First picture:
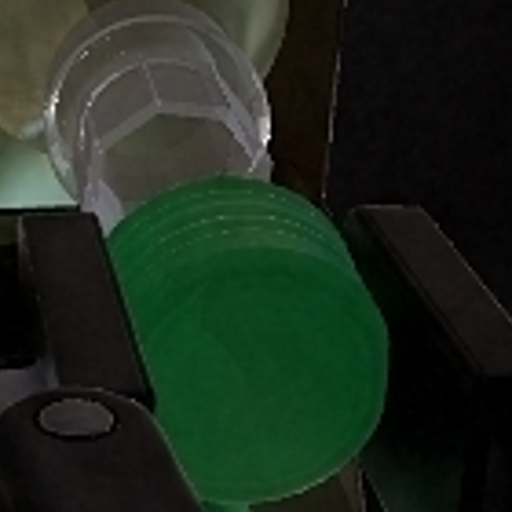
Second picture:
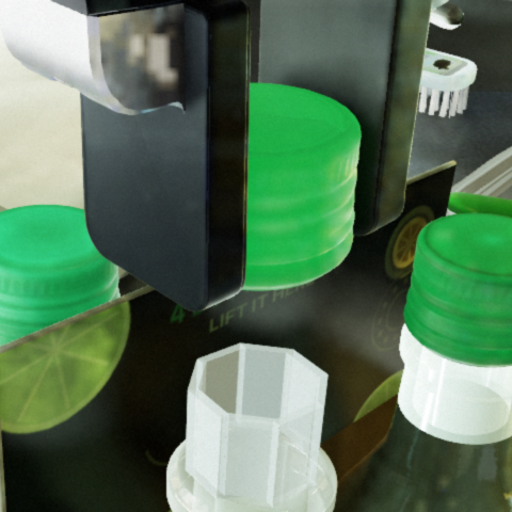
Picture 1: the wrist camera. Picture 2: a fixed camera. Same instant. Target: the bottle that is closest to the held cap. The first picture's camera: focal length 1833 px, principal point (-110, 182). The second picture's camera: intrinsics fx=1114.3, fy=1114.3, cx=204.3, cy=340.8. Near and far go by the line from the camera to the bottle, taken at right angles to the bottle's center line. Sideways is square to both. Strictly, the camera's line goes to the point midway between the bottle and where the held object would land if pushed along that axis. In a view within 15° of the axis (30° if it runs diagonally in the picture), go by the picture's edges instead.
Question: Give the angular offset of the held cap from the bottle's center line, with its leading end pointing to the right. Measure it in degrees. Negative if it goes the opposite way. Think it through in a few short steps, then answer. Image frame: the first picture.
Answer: Leading end at (214, 293)
10 mm back along its center line: (234, 343)
If it were straight, that would be at (231, 343)
The difference has a component of 2.9 px to the right
At about 11.34 px/mm, that's 2.9 / 11.34 = 0.3 mm
Its back end leans asin(0.3 / 10) = 2° that way, so its leading end points to the left
=> -2
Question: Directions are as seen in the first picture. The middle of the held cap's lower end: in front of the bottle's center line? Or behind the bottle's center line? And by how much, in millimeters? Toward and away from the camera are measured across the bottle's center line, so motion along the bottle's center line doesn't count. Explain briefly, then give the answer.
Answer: The first picture: leading end at (214, 293), bottle at (176, 188)
The second picture: leading end at (252, 245), bottle at (258, 382)
Let g be the gap along the axis, d the offset away from the first picture's camera, and s the offset to the right in the first picture
s ≈ 0.2 mm
In the first picture it looks 10.6 mm out along the axis: 0.41 g + 0.91 d = 10.6
In the second picture it looks 17.6 mm out along the axis: 0.82 g + 0.22 d - 0.53 s = 17.6
Solving: g = 21.0 mm, d = 2.2 mm
=> 2.2 mm behind
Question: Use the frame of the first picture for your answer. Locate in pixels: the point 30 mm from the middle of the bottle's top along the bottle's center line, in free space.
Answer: (220, 319)
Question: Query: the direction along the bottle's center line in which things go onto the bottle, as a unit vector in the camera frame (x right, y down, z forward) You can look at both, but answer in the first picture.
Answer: [0.01, -0.39, 0.92]
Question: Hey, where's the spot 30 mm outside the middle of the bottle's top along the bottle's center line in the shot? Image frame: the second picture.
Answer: (273, 185)
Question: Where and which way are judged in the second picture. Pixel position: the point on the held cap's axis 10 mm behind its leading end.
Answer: (256, 175)
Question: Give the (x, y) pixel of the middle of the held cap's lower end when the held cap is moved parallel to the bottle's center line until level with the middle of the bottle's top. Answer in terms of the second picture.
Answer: (244, 378)
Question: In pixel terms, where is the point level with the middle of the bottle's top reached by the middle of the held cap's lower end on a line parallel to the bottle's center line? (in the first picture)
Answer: (184, 205)
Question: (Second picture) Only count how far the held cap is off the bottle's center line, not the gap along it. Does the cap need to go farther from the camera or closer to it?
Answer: Closer to the camera, by 0.7 mm.
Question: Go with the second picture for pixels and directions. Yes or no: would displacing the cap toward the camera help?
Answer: Yes
